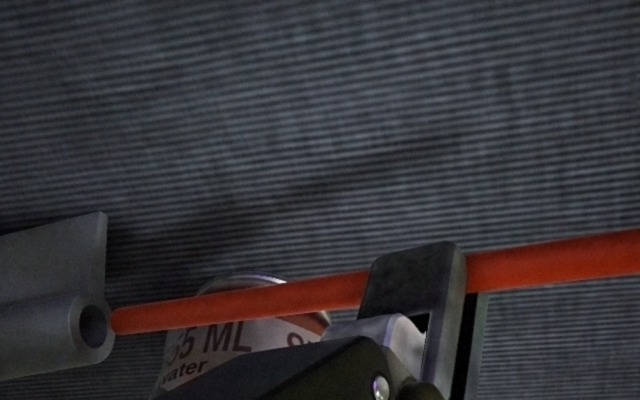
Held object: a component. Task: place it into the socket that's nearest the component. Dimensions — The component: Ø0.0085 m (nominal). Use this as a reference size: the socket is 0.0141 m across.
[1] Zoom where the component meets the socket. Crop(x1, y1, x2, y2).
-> crop(60, 250, 210, 400)
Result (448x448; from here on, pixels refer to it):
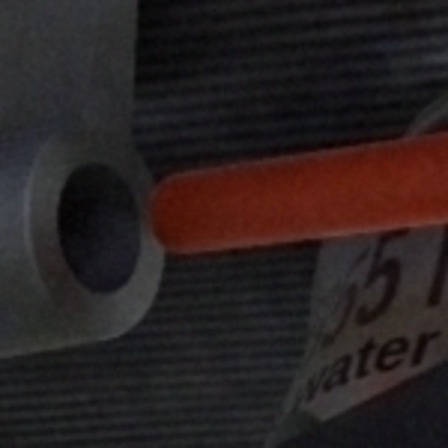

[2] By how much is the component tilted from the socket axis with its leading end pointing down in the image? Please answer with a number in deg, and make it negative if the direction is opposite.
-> -2

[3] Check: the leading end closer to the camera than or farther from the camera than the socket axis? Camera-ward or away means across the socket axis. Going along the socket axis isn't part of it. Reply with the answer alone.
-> Farther

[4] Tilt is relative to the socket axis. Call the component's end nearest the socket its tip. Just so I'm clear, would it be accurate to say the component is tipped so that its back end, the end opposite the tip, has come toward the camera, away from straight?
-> Yes

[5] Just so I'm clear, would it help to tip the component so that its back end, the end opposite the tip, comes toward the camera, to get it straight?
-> No

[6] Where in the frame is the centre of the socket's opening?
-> (100, 227)

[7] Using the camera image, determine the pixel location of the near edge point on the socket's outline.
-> (58, 235)

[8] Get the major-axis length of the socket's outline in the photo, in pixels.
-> 134

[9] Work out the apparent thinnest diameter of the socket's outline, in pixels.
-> 82

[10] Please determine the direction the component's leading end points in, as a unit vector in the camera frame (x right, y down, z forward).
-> [-0.80, 0.19, 0.57]

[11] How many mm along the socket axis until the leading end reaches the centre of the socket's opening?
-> 8.5 mm

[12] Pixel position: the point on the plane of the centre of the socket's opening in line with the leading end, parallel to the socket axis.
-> (113, 226)
